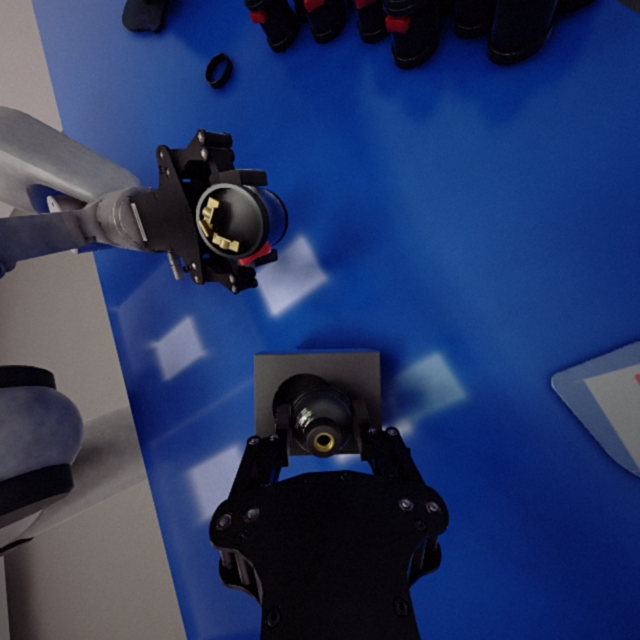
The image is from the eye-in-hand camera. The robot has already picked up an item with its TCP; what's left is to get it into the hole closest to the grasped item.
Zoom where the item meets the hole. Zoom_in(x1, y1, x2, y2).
zoom_in(240, 350, 430, 540)
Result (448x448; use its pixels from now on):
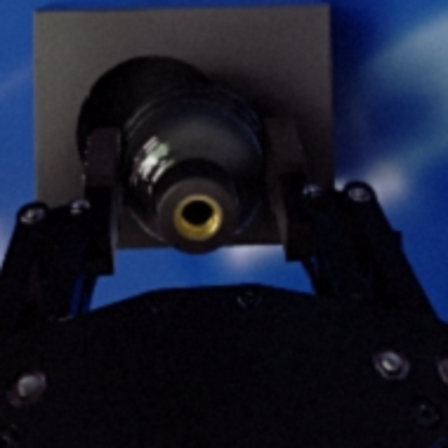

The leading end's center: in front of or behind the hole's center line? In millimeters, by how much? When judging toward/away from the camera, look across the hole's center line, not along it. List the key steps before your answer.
Leading end at (192, 152), hole at (153, 132)
Gap along the axis ≈ 4.2 mm
Pushed straight in, it lands at (191, 147)
Its miss has a component of 14.2 px away from the viewer
Scale that way ≈ 3.5 px/mm
Offset = 14.2 / 3.5 = 4.1 mm
Answer: Behind, 4.1 mm

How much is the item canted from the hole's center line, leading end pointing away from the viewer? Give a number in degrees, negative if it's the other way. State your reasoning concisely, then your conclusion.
Leading end at (192, 152)
30 mm back along its center line: (197, 214)
If it were straight, that would be at (195, 194)
The difference has a component of 21.0 px away from the viewer
At about 4.36 px/mm, that's 21.0 / 4.36 = 4.8 mm
Its tail end leans asin(4.8 / 30) = 9° that way, so its leading end points toward the viewer
Answer: -9
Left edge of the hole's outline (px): (76, 132)
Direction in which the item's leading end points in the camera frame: [-0.04, -0.12, 0.99]
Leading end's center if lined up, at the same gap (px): (153, 137)
